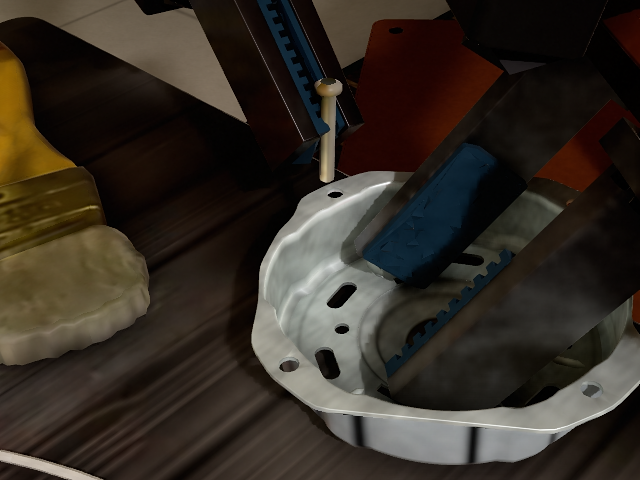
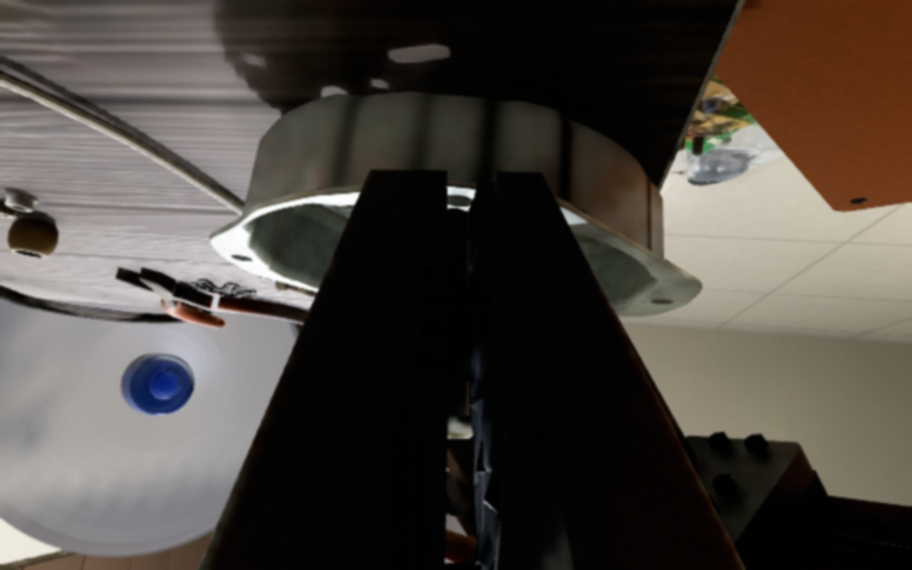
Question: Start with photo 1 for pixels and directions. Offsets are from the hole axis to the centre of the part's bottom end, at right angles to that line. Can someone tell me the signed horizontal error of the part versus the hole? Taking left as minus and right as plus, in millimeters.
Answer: -2.1 mm
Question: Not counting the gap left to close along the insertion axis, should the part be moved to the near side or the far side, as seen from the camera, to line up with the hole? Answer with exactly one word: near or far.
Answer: near
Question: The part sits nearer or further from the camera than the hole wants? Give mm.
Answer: Further, 2.6 mm.
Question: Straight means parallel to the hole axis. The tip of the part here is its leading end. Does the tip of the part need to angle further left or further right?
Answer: Further right
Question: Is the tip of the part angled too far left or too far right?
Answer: Too far left
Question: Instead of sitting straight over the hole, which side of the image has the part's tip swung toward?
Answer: Left
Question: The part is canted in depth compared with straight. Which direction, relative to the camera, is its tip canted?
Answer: Toward the camera
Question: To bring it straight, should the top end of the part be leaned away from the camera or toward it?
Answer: Lean it 3 degrees toward the camera.
